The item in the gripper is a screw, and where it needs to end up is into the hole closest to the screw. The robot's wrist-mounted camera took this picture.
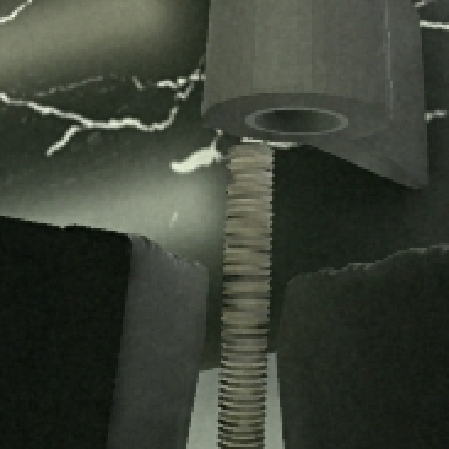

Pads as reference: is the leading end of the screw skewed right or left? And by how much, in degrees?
left, 2 degrees
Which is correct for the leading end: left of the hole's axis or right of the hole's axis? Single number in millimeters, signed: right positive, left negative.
-6
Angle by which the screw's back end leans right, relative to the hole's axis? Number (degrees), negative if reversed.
+1
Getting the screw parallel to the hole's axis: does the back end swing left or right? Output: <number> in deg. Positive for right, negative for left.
-1
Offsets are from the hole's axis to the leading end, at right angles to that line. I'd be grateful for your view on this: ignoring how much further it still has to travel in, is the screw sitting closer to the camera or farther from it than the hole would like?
closer
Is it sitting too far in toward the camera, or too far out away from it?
Too far in toward the camera
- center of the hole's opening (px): [296, 122]
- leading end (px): [250, 146]
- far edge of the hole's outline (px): [294, 133]
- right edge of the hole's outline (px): [340, 123]
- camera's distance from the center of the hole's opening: 7.2 cm
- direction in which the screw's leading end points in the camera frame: [0.03, -0.95, 0.31]
